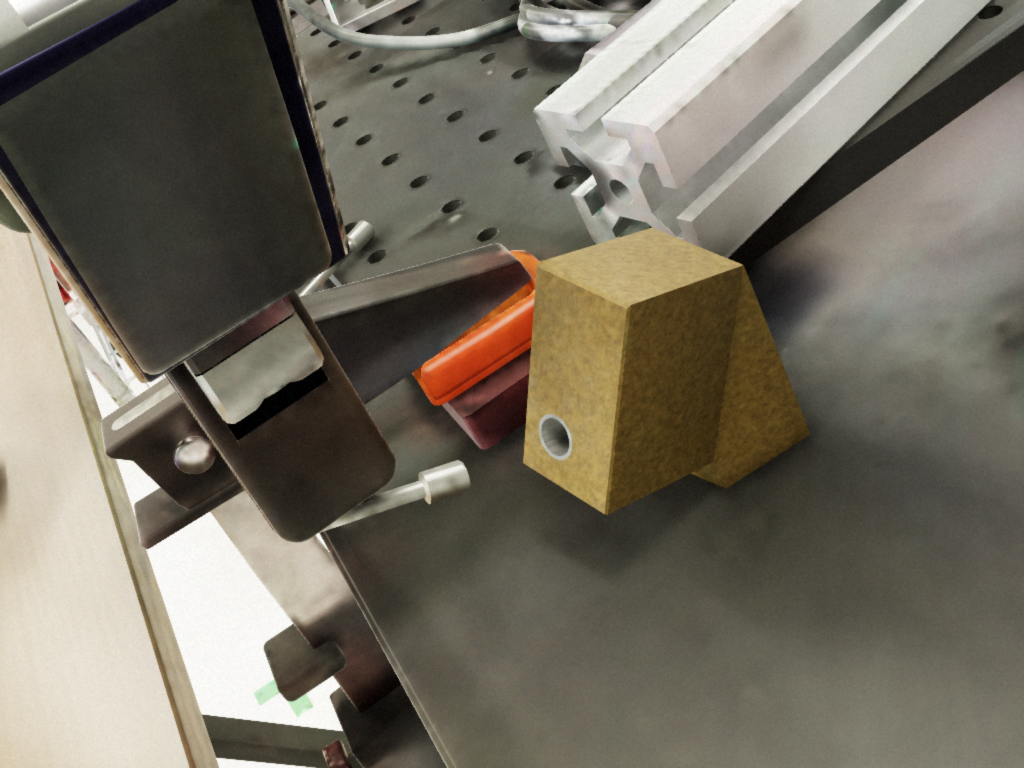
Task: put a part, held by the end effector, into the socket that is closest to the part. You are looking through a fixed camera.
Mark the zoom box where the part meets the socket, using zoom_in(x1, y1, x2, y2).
zoom_in(290, 350, 610, 670)
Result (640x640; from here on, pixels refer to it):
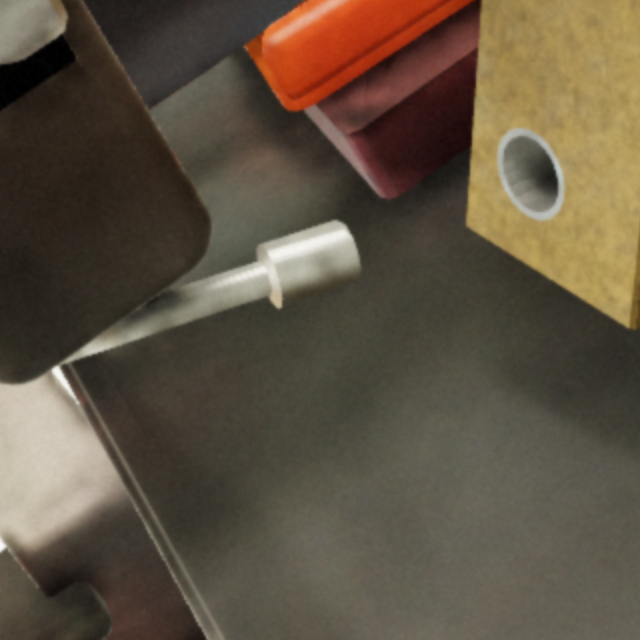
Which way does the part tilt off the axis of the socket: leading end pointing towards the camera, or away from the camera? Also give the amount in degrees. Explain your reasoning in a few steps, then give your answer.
If it were straight, the part would be seen about 56° from end-on
It's seen about 74° from end-on
Its tail end leans 74 - 56 = 18° away from the camera, so its leading end points towards the camera
Final answer: towards, 18°
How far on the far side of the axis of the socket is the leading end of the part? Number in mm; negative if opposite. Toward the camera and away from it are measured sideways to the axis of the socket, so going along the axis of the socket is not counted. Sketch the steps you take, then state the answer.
Leading end at (348, 250), socket at (530, 174)
Gap along the axis ≈ 20.8 mm
Pushed straight in, it lands at (527, 174)
Its miss has a component of 2.7 px away from the camera
Scale that way ≈ 6.98 px/mm
Offset = 2.7 / 6.98 = 0.4 mm
Final answer: 0.4
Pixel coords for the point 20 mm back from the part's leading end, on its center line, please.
(123, 324)
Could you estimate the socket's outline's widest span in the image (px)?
80 px
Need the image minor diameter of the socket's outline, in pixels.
50 px
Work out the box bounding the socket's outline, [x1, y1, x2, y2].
[502, 136, 558, 212]
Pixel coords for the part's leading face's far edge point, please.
(341, 254)
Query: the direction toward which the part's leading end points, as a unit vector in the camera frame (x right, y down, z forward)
[0.90, -0.28, 0.32]
